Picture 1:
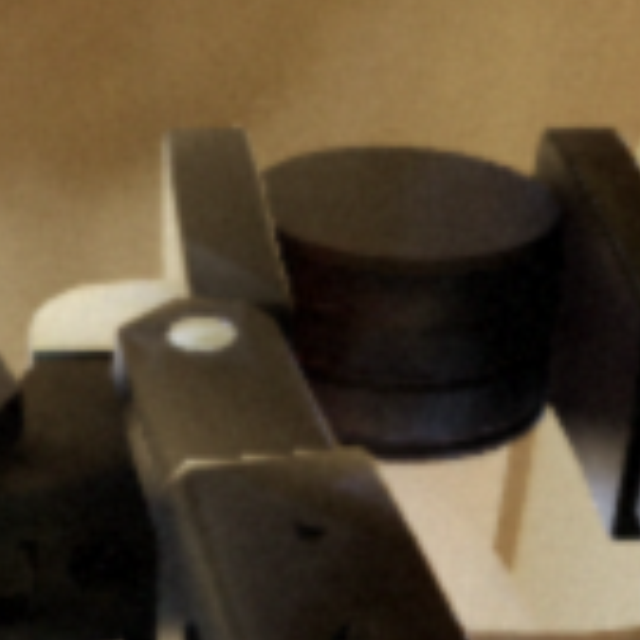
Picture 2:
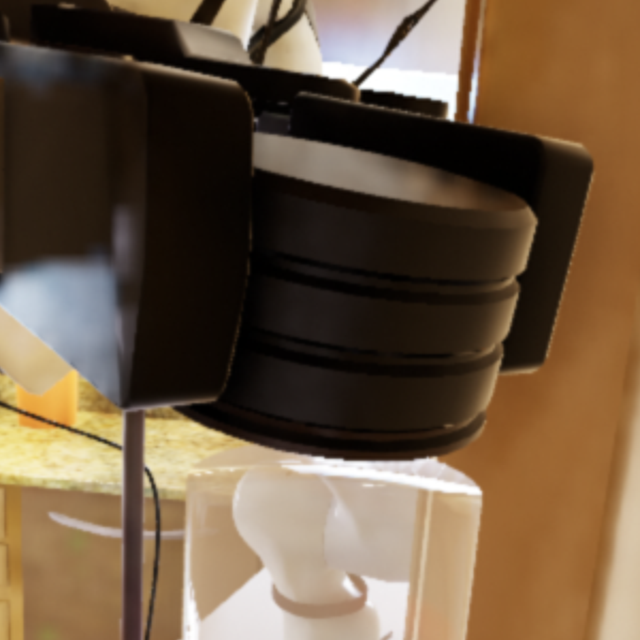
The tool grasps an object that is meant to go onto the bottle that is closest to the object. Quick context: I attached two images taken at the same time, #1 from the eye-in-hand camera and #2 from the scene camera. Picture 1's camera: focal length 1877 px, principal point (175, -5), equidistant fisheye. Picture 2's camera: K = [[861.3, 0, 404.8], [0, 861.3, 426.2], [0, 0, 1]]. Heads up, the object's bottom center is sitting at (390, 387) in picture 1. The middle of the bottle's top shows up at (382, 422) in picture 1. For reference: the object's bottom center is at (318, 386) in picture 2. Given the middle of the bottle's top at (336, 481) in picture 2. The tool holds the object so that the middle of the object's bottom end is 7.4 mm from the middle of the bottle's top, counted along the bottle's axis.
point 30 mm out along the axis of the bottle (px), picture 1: (408, 154)
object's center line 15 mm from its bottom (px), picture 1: (400, 238)
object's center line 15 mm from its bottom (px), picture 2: (347, 215)
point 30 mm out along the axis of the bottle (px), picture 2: (364, 112)
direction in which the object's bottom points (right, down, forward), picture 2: [-0.20, 0.90, 0.38]
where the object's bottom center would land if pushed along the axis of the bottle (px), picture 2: (312, 467)
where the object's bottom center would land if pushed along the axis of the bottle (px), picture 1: (383, 449)
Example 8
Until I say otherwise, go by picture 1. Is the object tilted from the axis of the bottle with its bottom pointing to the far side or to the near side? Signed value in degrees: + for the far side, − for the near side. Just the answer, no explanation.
-10.2
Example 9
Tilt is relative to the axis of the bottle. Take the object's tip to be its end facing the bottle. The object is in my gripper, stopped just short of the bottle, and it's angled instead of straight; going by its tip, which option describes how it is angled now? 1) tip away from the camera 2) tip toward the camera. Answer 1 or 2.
2
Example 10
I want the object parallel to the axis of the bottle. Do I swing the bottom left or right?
left
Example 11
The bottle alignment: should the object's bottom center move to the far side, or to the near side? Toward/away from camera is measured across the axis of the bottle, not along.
far side
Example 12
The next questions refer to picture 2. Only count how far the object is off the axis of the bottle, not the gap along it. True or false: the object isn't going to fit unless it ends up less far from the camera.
True
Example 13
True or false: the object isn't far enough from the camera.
False
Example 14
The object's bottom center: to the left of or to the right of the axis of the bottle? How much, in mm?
left, 2.2 mm
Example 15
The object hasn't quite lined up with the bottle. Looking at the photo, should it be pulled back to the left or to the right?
It should be pulled back to the right.
